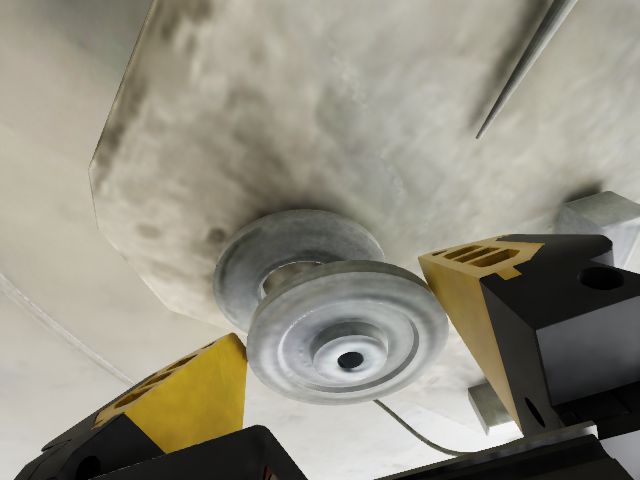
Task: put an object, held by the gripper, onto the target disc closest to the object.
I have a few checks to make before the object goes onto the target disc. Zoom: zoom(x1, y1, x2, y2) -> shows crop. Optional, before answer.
zoom(110, 90, 470, 450)
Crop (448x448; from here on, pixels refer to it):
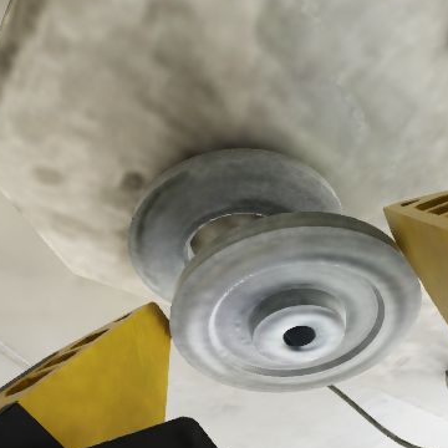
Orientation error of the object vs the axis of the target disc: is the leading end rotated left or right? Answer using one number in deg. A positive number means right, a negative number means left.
0.7
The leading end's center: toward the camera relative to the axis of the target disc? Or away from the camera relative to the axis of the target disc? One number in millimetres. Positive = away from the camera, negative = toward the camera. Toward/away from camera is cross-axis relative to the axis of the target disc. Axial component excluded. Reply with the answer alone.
7
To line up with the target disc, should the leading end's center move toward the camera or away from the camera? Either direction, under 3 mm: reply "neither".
toward
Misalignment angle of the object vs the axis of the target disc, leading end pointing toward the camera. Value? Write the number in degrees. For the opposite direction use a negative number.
-3.9
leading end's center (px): [294, 308]
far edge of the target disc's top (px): [252, 317]
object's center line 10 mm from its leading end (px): [297, 329]
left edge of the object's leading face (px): [175, 323]
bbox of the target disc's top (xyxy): [134, 170, 342, 318]
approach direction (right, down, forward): [-0.09, -0.58, 0.81]
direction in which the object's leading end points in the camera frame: [-0.07, -0.53, 0.85]
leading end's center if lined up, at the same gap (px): [244, 303]
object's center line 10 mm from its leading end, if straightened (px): [298, 330]
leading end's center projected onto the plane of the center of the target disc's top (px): [285, 262]
